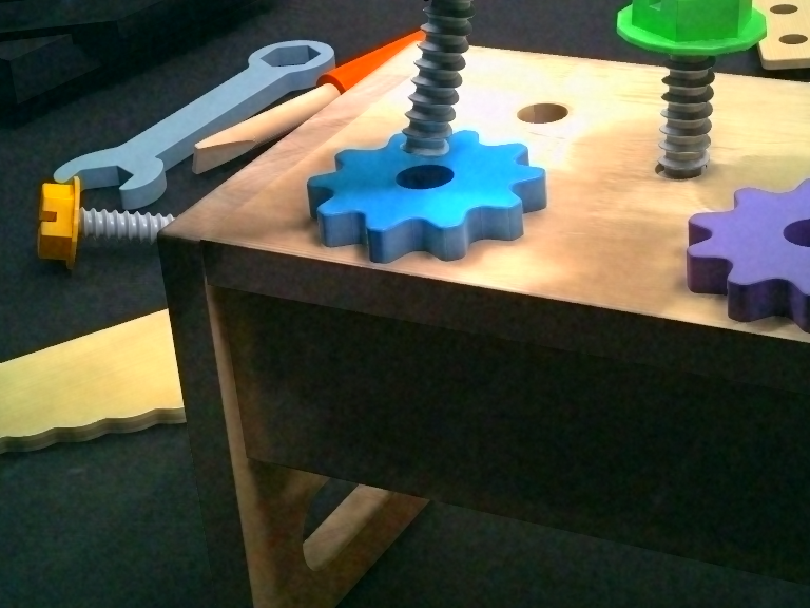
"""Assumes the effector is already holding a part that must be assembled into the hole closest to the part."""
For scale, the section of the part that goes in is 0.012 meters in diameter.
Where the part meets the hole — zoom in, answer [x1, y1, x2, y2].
[260, 0, 550, 290]
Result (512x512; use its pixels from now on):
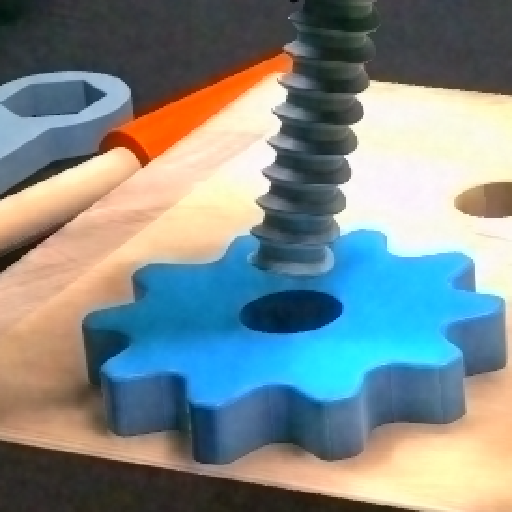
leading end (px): [287, 270]
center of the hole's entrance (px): [290, 311]
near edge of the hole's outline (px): [292, 333]
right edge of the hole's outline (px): [342, 306]
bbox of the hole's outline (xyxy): [239, 289, 342, 333]
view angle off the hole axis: 66 degrees
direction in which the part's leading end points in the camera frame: [-0.17, 0.90, 0.39]
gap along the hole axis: 5.7 mm
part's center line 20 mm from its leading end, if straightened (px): [274, 124]
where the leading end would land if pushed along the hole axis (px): [291, 311]
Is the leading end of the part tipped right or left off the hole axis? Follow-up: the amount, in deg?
15 degrees left
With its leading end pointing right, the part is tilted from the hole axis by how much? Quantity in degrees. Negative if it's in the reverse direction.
-15
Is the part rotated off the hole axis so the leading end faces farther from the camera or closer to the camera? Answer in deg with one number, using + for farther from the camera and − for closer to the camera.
-4
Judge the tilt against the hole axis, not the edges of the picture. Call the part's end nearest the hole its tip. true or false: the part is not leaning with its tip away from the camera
true
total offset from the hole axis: 0.1 mm
